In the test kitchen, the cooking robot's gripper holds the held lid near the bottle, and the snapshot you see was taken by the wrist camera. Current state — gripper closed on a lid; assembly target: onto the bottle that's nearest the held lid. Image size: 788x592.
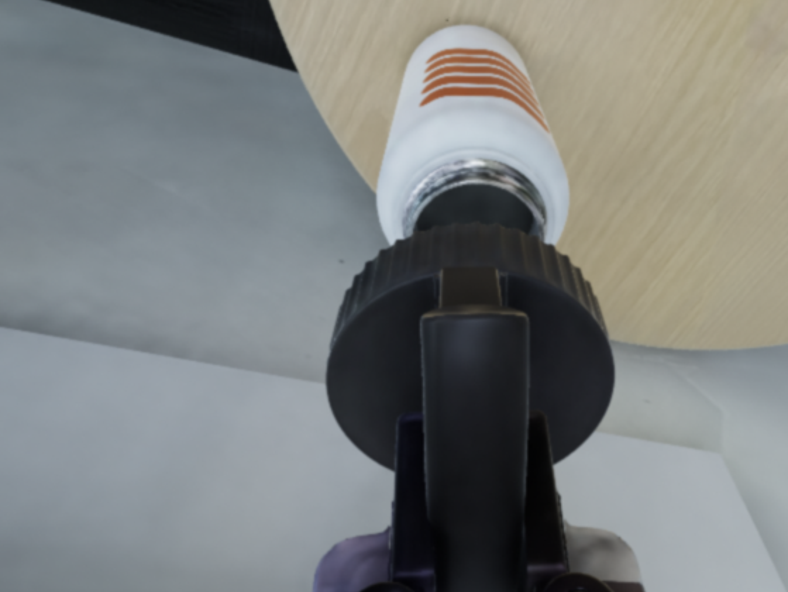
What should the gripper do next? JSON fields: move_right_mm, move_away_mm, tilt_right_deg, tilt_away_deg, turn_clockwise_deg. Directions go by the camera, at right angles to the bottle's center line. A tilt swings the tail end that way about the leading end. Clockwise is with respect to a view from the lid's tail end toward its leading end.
{"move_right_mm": 3.4, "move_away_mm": 27.0, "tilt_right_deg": 0, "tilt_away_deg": 0, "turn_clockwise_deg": 0}
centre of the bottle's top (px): (476, 243)
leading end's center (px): (471, 338)
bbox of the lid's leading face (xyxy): [337, 220, 600, 432]
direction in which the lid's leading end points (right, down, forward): [-0.06, -0.54, 0.84]
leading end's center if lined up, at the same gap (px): (487, 412)
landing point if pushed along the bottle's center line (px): (465, 184)
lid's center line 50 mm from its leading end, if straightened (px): (477, 495)
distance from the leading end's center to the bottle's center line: 27.2 mm
